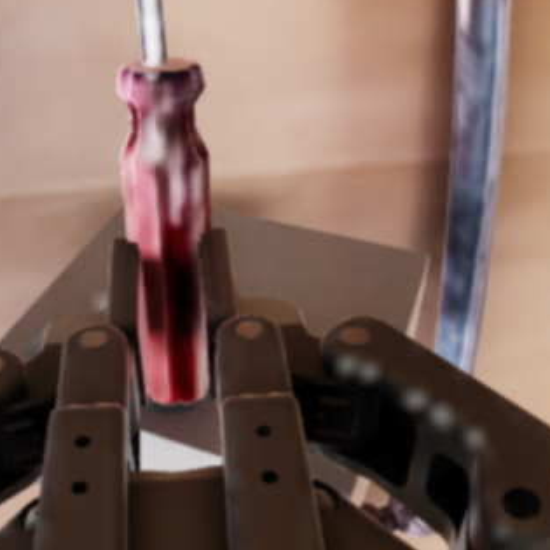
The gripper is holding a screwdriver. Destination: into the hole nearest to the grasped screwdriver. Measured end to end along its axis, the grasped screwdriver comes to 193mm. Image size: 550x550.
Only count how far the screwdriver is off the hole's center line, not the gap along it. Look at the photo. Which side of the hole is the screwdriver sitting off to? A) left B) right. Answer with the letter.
B

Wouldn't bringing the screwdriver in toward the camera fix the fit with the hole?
No

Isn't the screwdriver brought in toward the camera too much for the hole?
Yes

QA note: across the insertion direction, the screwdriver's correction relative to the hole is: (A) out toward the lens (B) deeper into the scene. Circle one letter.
B

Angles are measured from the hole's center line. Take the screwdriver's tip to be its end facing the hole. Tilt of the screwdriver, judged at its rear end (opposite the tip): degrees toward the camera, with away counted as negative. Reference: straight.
-11.0°

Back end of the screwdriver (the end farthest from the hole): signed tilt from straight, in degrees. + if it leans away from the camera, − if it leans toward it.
11.0°
